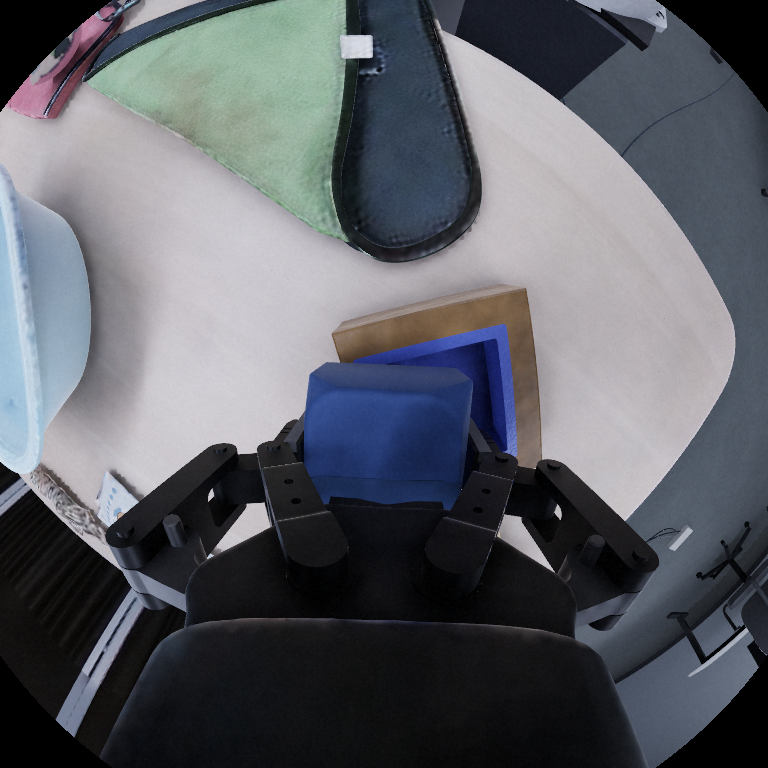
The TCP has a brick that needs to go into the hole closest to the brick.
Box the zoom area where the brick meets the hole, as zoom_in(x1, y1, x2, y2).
zoom_in(180, 190, 570, 580)
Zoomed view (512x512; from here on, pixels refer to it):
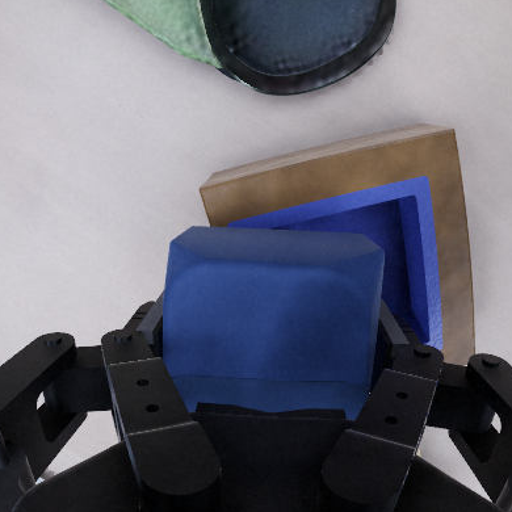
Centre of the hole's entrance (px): (348, 293)
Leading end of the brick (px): (273, 314)
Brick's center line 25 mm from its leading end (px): (272, 340)
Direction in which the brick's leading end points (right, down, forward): [0.02, -0.20, 0.98]
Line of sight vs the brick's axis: 20°
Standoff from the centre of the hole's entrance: 8 mm
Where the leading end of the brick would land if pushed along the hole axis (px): (273, 305)
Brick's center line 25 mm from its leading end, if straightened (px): (271, 350)

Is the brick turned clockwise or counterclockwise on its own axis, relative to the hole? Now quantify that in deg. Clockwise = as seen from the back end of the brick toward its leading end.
17° clockwise

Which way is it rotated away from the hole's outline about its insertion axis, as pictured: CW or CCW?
CW

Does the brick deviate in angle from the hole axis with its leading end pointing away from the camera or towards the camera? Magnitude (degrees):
8° away

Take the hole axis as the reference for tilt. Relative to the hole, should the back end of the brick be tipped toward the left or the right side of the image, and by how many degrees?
Toward the left side, 2 degrees

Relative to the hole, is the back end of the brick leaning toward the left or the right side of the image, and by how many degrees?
Toward the right side, 2 degrees
